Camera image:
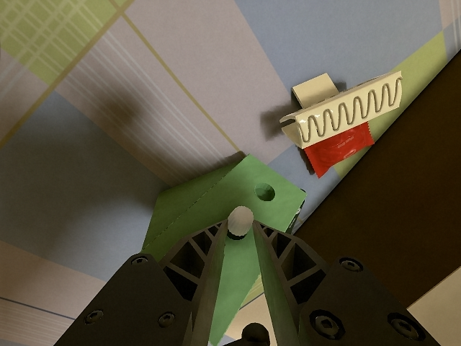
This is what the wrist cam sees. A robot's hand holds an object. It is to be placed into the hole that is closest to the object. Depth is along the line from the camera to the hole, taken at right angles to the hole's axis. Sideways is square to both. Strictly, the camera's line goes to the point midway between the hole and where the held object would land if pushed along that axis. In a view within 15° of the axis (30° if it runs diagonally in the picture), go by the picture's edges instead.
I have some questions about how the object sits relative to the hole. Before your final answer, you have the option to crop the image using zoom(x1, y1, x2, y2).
zoom(190, 160, 290, 260)
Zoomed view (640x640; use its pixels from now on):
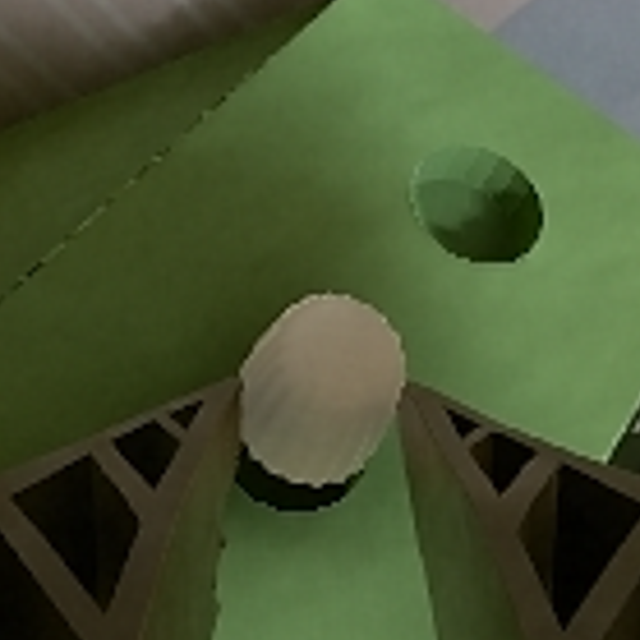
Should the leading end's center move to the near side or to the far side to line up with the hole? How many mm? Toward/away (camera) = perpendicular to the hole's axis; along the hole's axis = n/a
2 mm to the far side
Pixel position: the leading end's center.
[307, 409]
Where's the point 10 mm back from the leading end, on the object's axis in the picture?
[332, 366]
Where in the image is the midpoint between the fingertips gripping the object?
[320, 401]
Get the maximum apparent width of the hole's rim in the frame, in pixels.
167
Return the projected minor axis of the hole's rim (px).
151
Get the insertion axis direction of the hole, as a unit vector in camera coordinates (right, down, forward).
[-0.20, 0.60, 0.78]
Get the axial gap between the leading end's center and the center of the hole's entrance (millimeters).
10
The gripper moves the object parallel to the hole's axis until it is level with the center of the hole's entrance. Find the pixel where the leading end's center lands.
[286, 443]
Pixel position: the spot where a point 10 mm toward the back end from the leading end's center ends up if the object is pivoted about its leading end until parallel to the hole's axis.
[332, 367]
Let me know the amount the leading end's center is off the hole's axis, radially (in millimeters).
2
